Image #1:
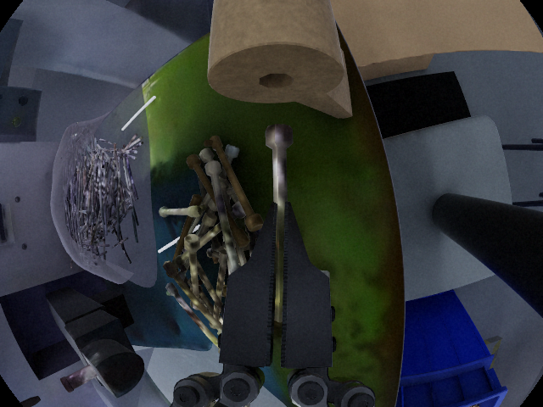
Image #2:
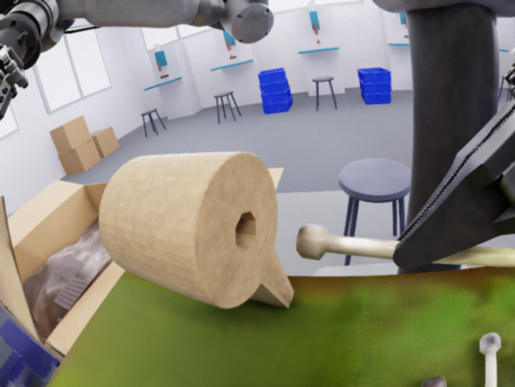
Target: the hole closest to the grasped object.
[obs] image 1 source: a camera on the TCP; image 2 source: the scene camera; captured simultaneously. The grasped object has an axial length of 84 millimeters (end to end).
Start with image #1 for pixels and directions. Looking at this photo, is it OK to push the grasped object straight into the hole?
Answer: Yes. It's lined up and straight, so slide it straight in.
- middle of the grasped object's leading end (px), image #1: (278, 126)
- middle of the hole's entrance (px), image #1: (276, 81)
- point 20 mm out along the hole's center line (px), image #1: (278, 126)
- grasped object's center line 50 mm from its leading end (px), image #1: (281, 252)
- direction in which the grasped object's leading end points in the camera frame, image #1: [-0.02, -1.00, -0.09]
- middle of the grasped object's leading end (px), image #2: (300, 240)
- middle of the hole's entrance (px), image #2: (246, 231)
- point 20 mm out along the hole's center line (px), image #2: (300, 239)
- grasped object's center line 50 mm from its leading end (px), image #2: (459, 254)
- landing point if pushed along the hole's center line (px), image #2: (246, 232)
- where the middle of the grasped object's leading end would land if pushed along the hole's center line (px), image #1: (276, 81)
